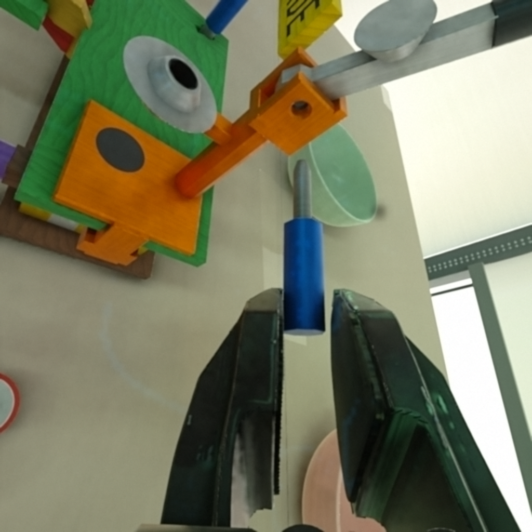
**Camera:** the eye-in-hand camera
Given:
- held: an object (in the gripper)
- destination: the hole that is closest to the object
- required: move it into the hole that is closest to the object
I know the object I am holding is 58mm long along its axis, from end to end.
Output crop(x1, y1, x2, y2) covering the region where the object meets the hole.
crop(170, 30, 360, 220)
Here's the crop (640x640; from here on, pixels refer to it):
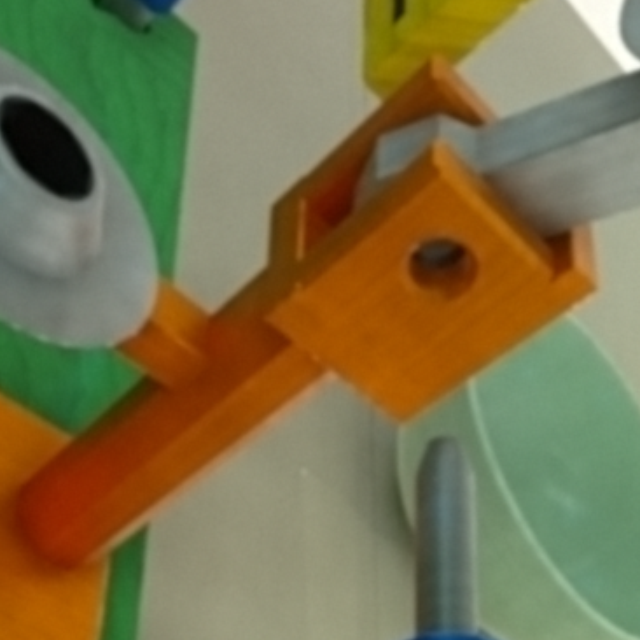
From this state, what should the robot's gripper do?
Swing the object's back end 5.9° to the near side, pivoting on its leading end. Move the object 5.3 mm to the near side. Then push it straight in.
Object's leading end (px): (443, 444)
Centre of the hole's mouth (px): (439, 269)
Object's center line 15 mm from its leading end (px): (445, 574)
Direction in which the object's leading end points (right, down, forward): [0.02, -0.94, 0.33]
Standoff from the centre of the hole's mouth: 18.8 mm
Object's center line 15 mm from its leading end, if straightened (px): (445, 565)
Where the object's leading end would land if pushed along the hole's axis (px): (441, 310)
